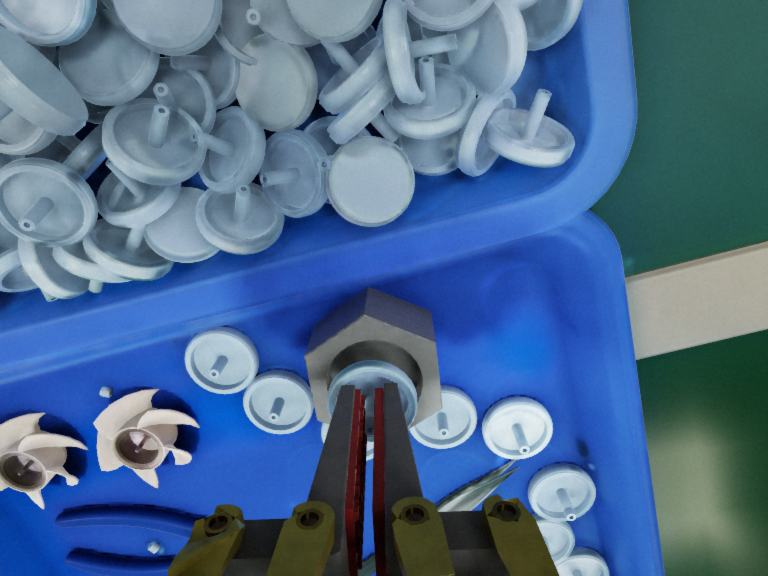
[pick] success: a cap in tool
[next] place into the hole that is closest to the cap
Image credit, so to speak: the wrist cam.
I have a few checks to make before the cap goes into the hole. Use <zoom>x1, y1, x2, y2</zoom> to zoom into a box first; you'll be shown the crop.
<zoom>260, 280, 440, 460</zoom>
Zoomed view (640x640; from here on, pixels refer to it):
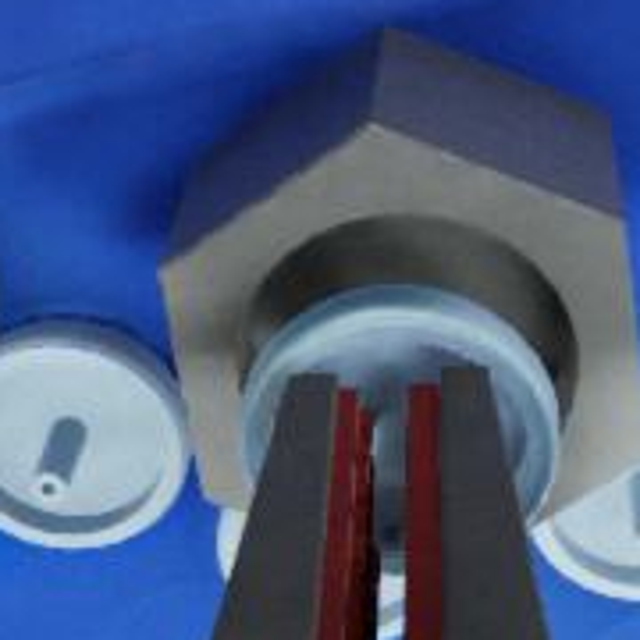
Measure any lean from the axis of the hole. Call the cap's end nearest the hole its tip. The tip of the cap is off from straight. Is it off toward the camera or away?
toward
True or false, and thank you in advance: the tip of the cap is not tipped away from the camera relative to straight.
True
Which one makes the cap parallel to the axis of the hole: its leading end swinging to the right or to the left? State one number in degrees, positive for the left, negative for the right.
0
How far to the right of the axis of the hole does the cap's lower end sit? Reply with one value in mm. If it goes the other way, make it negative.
-0.3
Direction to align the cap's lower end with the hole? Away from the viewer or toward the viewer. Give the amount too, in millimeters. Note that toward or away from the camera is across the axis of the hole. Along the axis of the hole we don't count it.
away, 2.9 mm
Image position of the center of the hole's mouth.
(407, 368)
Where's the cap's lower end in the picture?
(401, 412)
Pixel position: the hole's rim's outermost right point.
(578, 381)
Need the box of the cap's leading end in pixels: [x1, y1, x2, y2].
[251, 284, 550, 532]
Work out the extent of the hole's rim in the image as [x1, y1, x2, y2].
[236, 213, 578, 512]
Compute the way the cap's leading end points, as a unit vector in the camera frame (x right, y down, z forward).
[0.03, -0.40, 0.92]
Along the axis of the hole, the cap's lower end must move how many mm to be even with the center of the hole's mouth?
13.4 mm
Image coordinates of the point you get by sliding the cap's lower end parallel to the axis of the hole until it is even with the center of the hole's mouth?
(406, 345)
